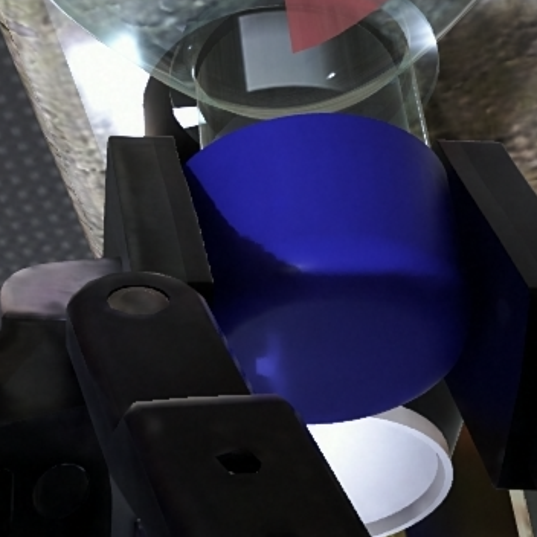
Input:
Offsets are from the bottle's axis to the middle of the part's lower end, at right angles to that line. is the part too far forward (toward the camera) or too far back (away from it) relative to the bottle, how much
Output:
too far forward, 1.7 mm

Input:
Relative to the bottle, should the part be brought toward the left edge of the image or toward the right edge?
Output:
It should be brought toward the right edge.

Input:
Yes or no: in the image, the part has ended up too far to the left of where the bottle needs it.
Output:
Yes
